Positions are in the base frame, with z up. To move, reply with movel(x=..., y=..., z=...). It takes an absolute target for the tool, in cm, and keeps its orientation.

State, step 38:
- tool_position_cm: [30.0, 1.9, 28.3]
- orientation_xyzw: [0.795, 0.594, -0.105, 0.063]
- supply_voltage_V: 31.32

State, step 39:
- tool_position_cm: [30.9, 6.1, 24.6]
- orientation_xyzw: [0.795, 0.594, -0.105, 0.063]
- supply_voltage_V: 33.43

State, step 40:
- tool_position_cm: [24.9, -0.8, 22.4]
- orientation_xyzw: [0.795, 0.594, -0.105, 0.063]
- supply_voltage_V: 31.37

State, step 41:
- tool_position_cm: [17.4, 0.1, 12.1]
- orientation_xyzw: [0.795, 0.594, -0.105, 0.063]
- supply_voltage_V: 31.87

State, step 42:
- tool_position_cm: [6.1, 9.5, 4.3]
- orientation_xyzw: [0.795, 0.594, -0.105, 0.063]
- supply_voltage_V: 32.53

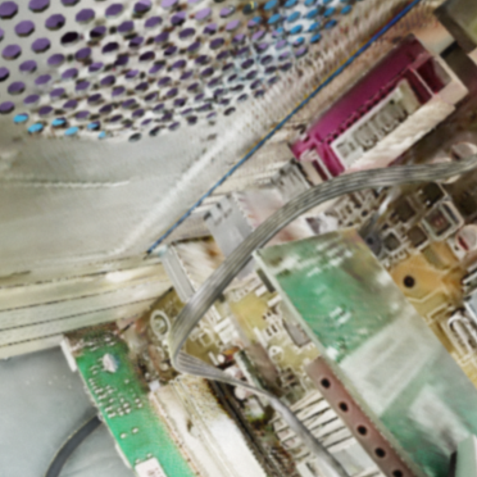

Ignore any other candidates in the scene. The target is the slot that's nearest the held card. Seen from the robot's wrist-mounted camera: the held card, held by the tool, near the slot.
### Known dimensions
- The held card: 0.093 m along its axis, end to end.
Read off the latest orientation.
[0.795, 0.594, -0.105, 0.063]
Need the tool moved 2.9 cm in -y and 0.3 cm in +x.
movel(x=6.4, y=6.6, z=4.3)
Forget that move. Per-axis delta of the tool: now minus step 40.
[-18.8, 10.3, -18.1]
